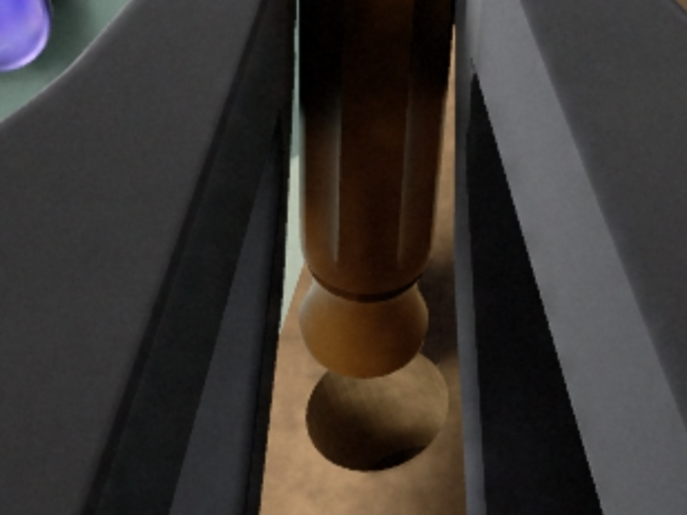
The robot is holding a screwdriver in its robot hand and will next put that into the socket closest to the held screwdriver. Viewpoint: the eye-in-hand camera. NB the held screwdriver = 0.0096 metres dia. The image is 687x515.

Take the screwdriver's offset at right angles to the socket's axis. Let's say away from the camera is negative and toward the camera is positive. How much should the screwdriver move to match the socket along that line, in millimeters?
+2.9 mm

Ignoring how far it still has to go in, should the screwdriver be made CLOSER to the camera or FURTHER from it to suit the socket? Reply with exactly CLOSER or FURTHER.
CLOSER

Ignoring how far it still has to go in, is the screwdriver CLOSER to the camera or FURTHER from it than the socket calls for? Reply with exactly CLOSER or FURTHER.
FURTHER

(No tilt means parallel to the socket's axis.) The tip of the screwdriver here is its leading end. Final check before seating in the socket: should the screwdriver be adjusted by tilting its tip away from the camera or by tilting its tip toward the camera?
It should be adjusted by tilting its tip 5° toward the camera.

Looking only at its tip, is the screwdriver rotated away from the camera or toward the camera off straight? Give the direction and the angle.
Away from the camera, 5°

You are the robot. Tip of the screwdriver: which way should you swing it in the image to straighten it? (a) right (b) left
a

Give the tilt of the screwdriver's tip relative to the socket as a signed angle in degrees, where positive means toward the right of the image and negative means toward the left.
-14°

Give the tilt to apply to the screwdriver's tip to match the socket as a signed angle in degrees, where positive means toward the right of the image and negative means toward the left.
+14°

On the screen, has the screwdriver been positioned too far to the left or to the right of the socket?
It has been positioned too far to the right.
